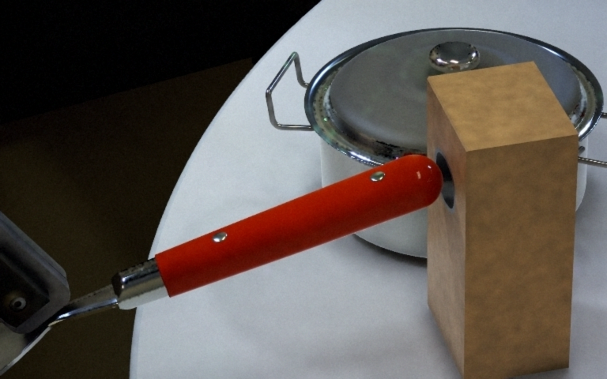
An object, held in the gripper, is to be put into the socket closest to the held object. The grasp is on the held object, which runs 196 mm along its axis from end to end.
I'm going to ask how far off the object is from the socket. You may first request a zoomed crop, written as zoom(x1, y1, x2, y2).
zoom(210, 10, 500, 300)
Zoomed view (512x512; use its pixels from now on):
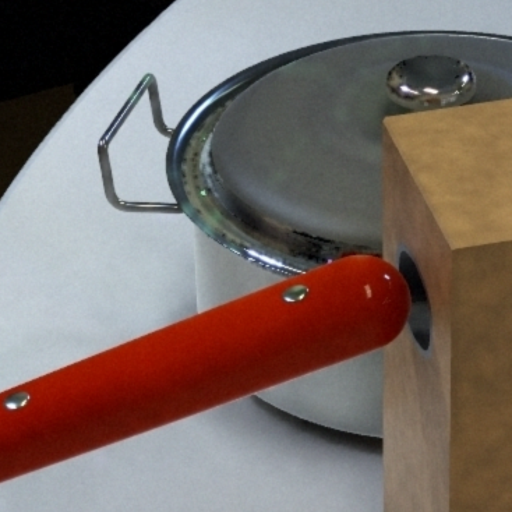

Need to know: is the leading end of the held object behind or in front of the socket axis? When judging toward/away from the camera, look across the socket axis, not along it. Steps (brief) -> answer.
Leading end at x=407, y=285, socket at x=414, y=300
Gap along the axis ≈ 1.4 mm
Pushed straight in, it lands at x=415, y=284
Its miss has a component of 3.6 px toward the viewer
Scale that way ≈ 1.37 px/mm
Offset = 3.6 / 1.37 = 2.6 mm
Answer: In front

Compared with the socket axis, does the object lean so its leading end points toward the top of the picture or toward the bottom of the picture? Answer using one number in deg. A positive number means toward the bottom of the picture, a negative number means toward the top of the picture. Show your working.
Leading end at x=407, y=285
50 mm back along its center line: x=128, y=391
If it were straight, that would be at x=115, y=330
The difference has a component of 62.7 px toward the bottom of the picture
At about 6.02 px/mm, that's 62.7 / 6.02 = 10.4 mm
Its back end leans asin(10.4 / 50) = 12° that way, so its leading end points toward the top of the picture
Answer: -12

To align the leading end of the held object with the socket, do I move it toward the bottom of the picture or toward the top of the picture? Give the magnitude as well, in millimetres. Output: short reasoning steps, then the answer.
Leading end at x=407, y=285, socket at x=414, y=300
Gap along the axis ≈ 1.4 mm
Pushed straight in, it lands at x=415, y=284
Its miss has a component of 15.8 px toward the top of the picture
Scale that way ≈ 5.97 px/mm
Offset = 15.8 / 5.97 = 2.6 mm
Answer: 2.6 mm down

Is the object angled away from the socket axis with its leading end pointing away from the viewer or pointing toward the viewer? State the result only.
Toward

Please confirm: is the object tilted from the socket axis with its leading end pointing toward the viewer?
Yes
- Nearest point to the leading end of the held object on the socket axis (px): x=406, y=301
